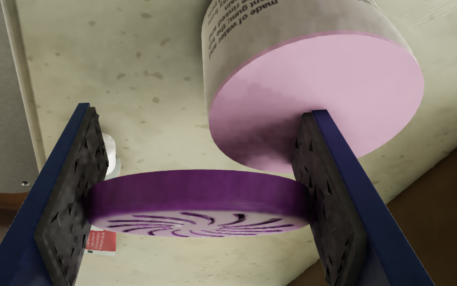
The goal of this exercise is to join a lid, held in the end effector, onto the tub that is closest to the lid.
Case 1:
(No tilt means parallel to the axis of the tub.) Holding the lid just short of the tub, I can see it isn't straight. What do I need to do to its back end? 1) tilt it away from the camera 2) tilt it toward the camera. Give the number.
2

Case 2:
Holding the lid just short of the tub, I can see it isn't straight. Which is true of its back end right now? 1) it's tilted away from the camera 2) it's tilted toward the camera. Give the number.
1

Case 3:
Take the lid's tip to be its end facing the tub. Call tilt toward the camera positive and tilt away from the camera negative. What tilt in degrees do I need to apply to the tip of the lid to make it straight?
-18°

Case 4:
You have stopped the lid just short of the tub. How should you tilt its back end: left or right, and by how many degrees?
Right, 4°

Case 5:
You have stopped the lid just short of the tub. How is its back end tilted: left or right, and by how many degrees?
Left, 4°

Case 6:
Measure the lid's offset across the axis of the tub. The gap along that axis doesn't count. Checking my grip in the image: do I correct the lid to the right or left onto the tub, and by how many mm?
Right, 35.7 mm

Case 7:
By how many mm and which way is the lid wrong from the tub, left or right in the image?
35.7 mm left

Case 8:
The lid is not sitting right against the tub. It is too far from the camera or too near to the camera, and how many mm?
Too far from the camera, by 9.0 mm.

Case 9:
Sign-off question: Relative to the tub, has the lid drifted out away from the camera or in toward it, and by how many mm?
Out away from the camera, 9.0 mm
